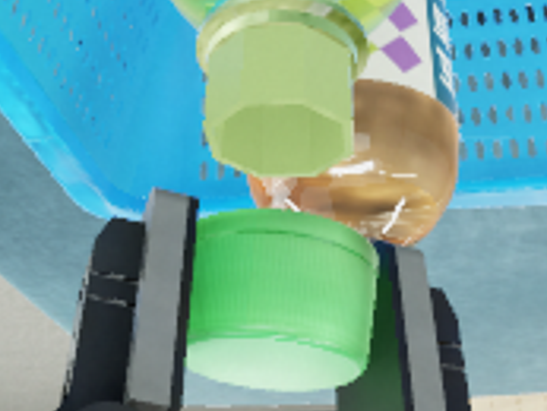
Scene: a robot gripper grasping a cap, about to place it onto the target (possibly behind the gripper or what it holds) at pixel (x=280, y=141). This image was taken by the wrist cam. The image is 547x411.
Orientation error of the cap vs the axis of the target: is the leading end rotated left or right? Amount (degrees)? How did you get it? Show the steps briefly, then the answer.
Leading end at [278, 252]
10 mm back along its center line: [272, 312]
If it were straight, that would be at [276, 312]
The difference has a component of 4.0 px left
At about 6.66 px/mm, that's 4.0 / 6.66 = 0.6 mm
Its rear end leans asin(0.6 / 10) = 3° that way, so its leading end points right
=> 3° right
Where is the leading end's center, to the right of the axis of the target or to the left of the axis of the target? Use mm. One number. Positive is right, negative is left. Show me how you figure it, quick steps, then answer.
Leading end at [278, 252], target at [280, 141]
Gap along the axis ≈ 18.6 mm
Pushed straight on, it lands at [282, 149]
Its miss has a component of 2.3 px right
Scale that way ≈ 6.12 px/mm
Offset = 2.3 / 6.12 = 0.4 mm
=> 0.4
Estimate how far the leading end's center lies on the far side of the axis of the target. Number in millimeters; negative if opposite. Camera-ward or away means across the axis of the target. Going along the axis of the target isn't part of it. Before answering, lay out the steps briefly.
Leading end at [278, 252], target at [280, 141]
Gap along the axis ≈ 18.6 mm
Pushed straight on, it lands at [282, 149]
Its miss has a component of 8.1 px to the far side
Scale that way ≈ 3.24 px/mm
Offset = 8.1 / 3.24 = 2.5 mm
=> 2.5
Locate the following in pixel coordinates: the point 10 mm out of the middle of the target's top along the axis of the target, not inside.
[278, 195]
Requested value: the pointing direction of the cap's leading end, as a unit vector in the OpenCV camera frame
[0.10, -0.89, 0.45]
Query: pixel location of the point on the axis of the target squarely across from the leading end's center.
[276, 245]
